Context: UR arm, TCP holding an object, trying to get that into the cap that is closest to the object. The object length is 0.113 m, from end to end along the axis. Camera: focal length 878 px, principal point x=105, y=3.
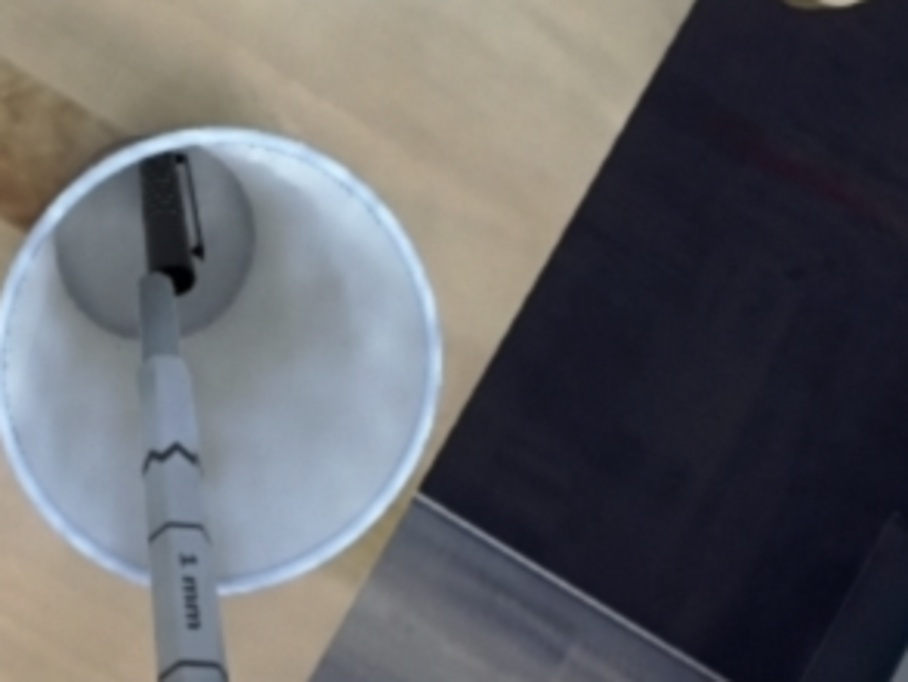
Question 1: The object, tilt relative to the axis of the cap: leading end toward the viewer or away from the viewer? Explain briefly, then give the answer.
Leading end at x=154, y=286
50 mm back along its center line: x=172, y=469
If it were straight, that would be at x=175, y=488
The difference has a component of 17.7 px toward the viewer
At about 3.02 px/mm, that's 17.7 / 3.02 = 5.9 mm
Its tail end leans asin(5.9 / 50) = 7° that way, so its leading end points away from the viewer
Answer: away
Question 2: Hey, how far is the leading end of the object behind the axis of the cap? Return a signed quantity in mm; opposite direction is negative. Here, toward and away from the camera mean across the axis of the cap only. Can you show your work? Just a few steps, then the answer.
Leading end at x=154, y=286, cap at x=171, y=280
Gap along the axis ≈ 5.4 mm
Pushed straight in, it lands at x=152, y=269
Its miss has a component of 12.9 px toward the viewer
Scale that way ≈ 2.8 px/mm
Offset = 12.9 / 2.8 = 4.6 mm
Answer: -4.6
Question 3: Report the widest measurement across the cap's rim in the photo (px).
41 px
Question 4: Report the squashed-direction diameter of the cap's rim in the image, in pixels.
28 px
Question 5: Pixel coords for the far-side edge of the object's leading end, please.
x=156, y=301
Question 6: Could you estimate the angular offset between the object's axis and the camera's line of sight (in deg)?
42°
